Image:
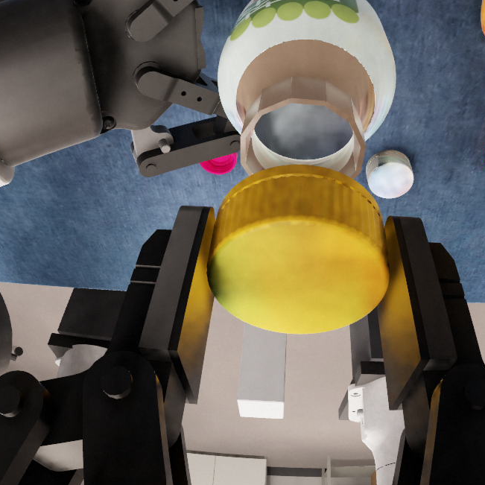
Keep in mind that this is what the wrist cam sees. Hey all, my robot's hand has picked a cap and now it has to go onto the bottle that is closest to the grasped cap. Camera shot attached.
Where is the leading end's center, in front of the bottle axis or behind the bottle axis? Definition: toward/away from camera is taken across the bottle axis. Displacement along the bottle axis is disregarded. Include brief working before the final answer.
Leading end at [299, 231], bottle at [302, 154]
Gap along the axis ≈ 22.7 mm
Pushed straight on, it lands at [300, 173]
Its miss has a component of 19.3 px away from the viewer
Scale that way ≈ 3.01 px/mm
Offset = 19.3 / 3.01 = 6.4 mm
Answer: behind

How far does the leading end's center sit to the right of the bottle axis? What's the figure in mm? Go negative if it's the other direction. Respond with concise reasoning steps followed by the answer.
Leading end at [299, 231], bottle at [302, 154]
Gap along the axis ≈ 22.7 mm
Pushed straight on, it lands at [300, 173]
Its miss has a component of 1.0 px to the left
Scale that way ≈ 3.72 px/mm
Offset = 1.0 / 3.72 = 0.3 mm
Answer: -0.3

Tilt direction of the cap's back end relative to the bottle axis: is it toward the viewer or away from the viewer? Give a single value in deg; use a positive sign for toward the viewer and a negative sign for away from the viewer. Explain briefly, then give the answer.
Leading end at [299, 231]
10 mm back along its center line: [298, 263]
If it were straight, that would be at [298, 263]
The difference has a component of 0.1 px toward the viewer
At about 3.02 px/mm, that's 0.1 / 3.02 = 0.0 mm
Its back end leans asin(0.0 / 10) = 0° that way
Answer: 0

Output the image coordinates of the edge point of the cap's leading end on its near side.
[300, 162]

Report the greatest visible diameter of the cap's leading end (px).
167

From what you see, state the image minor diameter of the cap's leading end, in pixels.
120

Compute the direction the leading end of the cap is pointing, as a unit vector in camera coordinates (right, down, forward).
[0.01, -0.75, 0.66]

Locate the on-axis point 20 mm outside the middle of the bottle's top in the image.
[301, 203]
